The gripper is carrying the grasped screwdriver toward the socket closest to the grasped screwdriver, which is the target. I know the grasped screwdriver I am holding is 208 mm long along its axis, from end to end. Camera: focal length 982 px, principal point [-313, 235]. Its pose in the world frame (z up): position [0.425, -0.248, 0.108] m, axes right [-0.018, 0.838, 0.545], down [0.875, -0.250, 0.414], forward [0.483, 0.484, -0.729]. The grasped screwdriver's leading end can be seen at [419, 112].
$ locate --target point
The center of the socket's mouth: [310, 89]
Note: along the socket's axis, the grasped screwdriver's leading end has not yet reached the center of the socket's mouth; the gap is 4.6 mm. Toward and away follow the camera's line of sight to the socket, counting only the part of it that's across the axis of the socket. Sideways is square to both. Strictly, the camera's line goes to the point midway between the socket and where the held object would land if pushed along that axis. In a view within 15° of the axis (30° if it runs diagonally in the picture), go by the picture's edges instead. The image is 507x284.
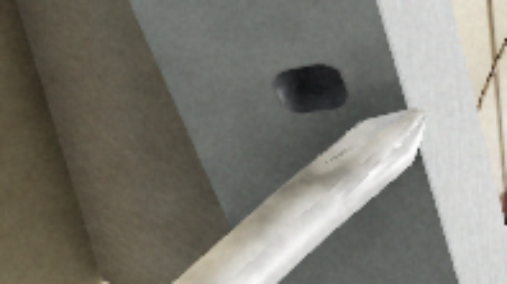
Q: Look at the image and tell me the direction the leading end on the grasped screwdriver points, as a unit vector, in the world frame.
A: [-0.43, 0.90, 0.03]
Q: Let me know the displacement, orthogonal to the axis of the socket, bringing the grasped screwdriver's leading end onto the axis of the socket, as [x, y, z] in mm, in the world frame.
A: [3.2, -2.6, -8.3]
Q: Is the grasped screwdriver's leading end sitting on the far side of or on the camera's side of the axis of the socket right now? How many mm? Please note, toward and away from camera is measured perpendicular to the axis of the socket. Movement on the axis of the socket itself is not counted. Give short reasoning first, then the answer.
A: Leading end at [419, 112], socket at [310, 89]
Gap along the axis ≈ 4.6 mm
Pushed straight in, it lands at [423, 79]
Its miss has a component of 15.7 px towards the camera
Scale that way ≈ 7.77 px/mm
Offset = 15.7 / 7.77 = 2.0 mm
So: camera's side, 2.0 mm
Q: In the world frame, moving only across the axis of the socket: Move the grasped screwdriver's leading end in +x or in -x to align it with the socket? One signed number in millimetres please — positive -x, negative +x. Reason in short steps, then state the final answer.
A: Move right ≈ -9.0 mm, along [-0.16, 0.39, 0.91]
Move away from the camera ≈ 2.0 mm, along [0.89, 0.45, -0.04]
x: -9.0 × -0.16 + 2.0 × 0.89 = 3.2 mm
So: -3.2
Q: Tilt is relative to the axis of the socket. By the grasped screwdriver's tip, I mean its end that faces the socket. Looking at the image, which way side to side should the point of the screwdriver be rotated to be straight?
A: Left
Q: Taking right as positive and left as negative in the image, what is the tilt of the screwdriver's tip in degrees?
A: 27°
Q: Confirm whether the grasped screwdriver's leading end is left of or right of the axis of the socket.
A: right
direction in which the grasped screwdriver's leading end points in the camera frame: [0.78, -0.59, 0.21]
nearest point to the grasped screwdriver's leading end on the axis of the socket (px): [304, 121]
